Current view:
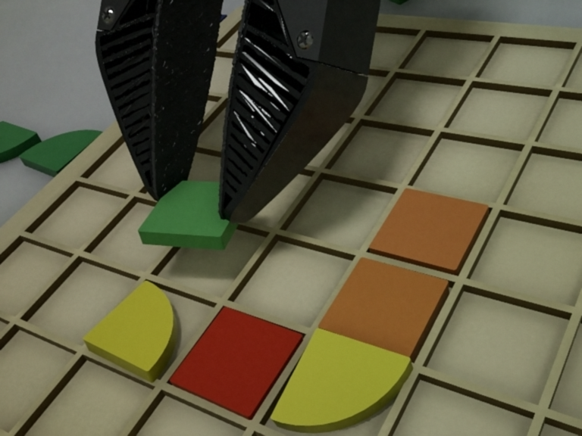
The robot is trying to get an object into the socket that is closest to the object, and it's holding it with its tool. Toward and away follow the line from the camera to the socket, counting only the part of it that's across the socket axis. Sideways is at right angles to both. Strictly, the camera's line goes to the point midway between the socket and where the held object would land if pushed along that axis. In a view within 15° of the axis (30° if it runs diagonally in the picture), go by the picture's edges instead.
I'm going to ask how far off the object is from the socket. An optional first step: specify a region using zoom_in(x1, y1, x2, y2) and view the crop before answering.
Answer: zoom_in(80, 170, 300, 390)
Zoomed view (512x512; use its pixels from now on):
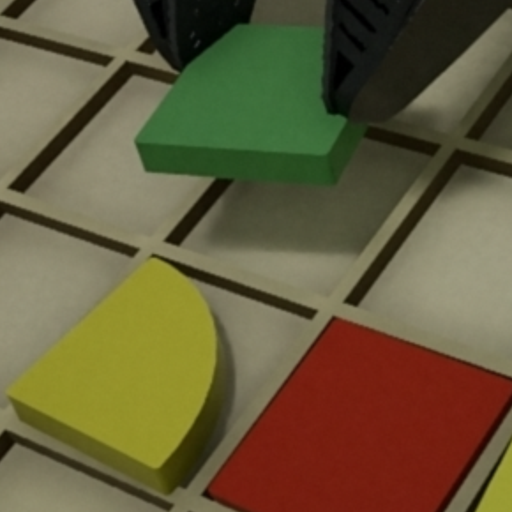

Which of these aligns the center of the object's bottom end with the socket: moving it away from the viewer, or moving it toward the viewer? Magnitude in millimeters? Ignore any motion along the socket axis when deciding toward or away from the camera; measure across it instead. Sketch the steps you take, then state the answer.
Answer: Leading end at (277, 114), socket at (302, 193)
Gap along the axis ≈ 12.8 mm
Pushed straight in, it lands at (306, 181)
Its miss has a component of 9.1 px away from the viewer
Scale that way ≈ 5.04 px/mm
Offset = 9.1 / 5.04 = 1.8 mm
=> 1.8 mm toward

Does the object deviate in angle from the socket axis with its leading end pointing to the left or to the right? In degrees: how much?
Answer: 7° left

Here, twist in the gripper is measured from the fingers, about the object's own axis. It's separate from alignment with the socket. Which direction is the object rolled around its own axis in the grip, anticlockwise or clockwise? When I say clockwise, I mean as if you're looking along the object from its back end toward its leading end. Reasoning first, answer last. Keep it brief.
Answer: Across its leading end, its midline runs from (186, 109) to (371, 120)
Square in the fingers, that would run from (204, 90) to (355, 140)
So it's rolled about 18° anticlockwise
=> Anticlockwise

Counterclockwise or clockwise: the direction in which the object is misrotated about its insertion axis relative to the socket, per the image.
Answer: counterclockwise

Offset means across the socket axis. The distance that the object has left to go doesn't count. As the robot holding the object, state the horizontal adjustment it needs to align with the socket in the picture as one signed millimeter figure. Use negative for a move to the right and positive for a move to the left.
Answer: +1.1 mm

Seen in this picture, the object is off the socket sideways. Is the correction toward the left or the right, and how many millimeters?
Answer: Toward the left, 1.1 mm

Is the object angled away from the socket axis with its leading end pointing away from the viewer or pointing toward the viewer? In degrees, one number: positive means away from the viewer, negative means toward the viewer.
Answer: -5

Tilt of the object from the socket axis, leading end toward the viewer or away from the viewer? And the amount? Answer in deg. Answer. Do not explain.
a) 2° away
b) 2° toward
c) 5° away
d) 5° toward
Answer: d

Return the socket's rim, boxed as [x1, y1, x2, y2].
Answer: [161, 100, 443, 299]

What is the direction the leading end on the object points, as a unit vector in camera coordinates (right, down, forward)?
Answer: [0.15, 0.80, 0.58]
